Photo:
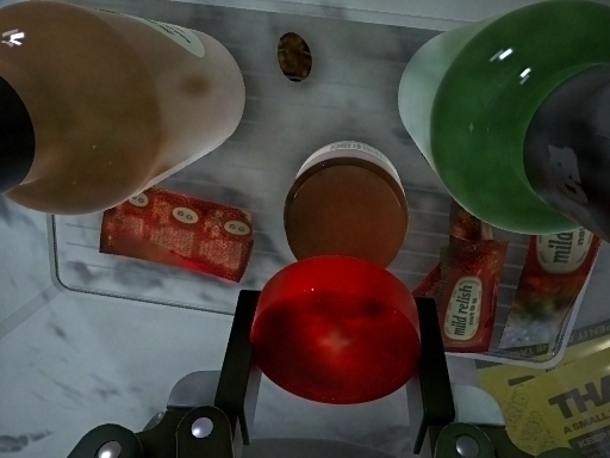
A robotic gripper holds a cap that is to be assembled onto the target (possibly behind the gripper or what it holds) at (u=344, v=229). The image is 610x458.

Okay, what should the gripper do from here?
Swing the cap's tail end 16.0° toward the camera, pivoting on its leading end. Shift the cap 14.1 mm toward the camera. Then slide it straight on.
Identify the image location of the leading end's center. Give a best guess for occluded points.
(336, 317)
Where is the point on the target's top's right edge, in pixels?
(404, 235)
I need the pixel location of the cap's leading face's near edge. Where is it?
(342, 255)
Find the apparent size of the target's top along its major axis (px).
119
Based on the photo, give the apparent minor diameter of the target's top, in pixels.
111
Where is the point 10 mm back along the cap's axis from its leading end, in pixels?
(334, 345)
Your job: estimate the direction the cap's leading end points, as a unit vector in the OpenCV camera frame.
[0.11, -0.57, 0.81]
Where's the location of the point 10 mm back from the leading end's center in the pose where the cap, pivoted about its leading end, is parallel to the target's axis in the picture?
(334, 337)
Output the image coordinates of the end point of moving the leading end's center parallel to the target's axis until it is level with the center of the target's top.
(341, 268)
